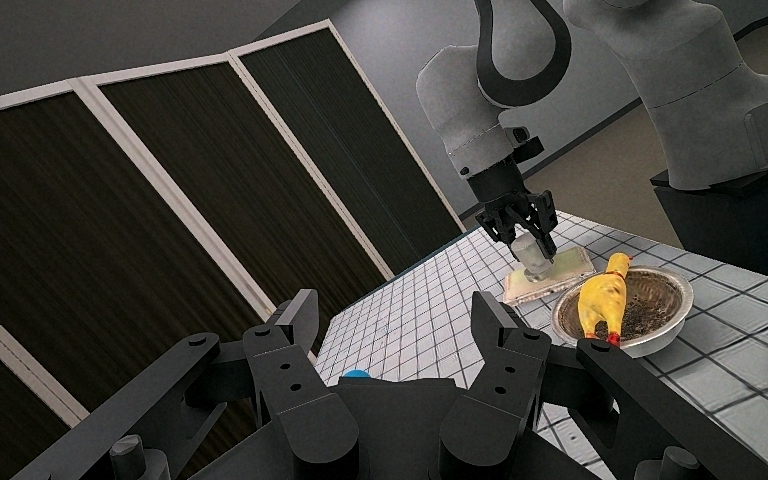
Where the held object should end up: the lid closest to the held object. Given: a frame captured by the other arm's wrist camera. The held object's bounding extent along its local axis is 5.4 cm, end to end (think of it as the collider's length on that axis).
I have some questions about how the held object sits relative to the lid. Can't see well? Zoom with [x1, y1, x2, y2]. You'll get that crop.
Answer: [500, 210, 600, 310]
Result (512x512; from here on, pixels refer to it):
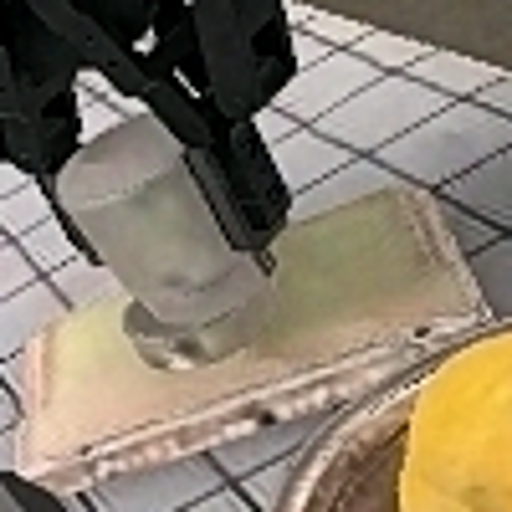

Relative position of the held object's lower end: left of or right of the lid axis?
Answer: right

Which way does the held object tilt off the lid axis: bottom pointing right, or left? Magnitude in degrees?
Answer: right, 3.2°

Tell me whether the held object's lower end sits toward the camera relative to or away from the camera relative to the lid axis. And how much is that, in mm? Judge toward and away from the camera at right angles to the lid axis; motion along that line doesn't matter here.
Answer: Unclear from this view: probably between 16.0 mm toward and 1.0 mm toward. A closer look or another angle would help.

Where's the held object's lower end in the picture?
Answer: (212, 280)

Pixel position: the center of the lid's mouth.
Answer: (189, 296)

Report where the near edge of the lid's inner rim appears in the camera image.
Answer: (206, 324)

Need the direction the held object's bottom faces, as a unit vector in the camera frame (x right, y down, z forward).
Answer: [0.62, 0.76, 0.20]

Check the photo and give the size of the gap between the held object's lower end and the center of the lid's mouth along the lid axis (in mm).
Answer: 5.6 mm

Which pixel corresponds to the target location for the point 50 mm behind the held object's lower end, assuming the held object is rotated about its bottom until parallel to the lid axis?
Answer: (134, 155)

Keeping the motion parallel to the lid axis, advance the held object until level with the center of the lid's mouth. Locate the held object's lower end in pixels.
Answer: (220, 294)
